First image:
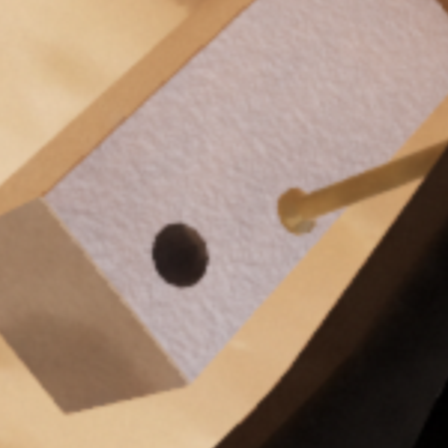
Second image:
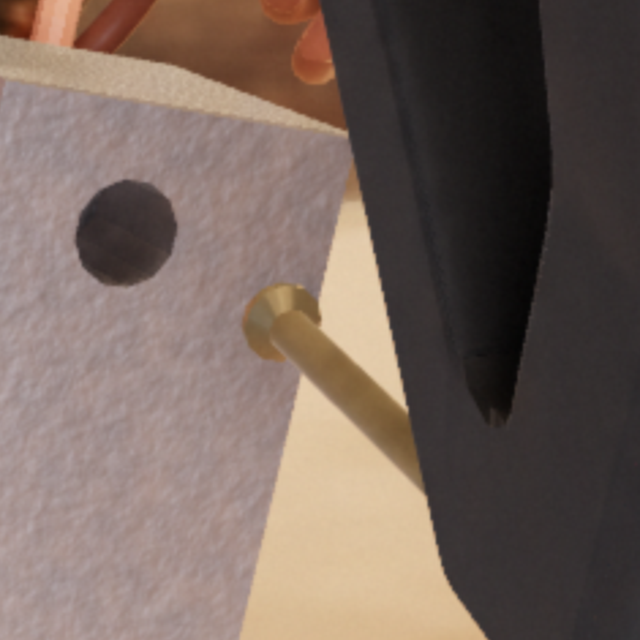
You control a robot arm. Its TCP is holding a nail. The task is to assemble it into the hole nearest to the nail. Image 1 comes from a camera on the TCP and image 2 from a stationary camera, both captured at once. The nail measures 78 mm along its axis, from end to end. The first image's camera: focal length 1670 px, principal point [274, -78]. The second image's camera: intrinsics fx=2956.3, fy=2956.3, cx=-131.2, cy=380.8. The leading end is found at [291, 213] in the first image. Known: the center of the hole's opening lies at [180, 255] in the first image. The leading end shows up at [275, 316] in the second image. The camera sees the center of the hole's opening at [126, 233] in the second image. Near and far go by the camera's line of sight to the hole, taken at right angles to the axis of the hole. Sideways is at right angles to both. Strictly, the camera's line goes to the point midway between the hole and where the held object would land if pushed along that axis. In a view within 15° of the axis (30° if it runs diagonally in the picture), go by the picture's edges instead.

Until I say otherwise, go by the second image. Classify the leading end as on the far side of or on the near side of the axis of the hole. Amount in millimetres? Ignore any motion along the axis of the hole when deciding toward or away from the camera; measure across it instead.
0 mm
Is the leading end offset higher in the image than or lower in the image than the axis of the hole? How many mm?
0 mm
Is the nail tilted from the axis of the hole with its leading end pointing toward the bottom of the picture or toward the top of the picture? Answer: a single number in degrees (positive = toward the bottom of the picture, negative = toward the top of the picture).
-8.1
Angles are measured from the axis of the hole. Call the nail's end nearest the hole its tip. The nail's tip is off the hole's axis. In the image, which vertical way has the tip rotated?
Up
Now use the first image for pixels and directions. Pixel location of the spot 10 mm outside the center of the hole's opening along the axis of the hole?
[227, 238]
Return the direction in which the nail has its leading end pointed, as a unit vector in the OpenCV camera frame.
[-0.64, 0.36, 0.68]
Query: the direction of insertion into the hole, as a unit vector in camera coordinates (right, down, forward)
[-0.54, 0.33, 0.77]
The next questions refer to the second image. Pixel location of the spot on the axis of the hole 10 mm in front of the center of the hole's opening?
[189, 267]
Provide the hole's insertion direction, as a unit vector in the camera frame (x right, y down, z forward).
[-0.32, -0.25, 0.91]
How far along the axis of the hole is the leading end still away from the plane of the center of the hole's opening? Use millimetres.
22 mm
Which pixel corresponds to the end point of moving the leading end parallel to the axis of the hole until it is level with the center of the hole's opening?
[126, 237]
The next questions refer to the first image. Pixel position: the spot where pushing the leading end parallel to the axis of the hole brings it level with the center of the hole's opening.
[181, 253]
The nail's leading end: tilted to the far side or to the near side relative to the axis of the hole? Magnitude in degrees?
Near side, 8.1 deg
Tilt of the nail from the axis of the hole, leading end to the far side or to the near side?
Near side
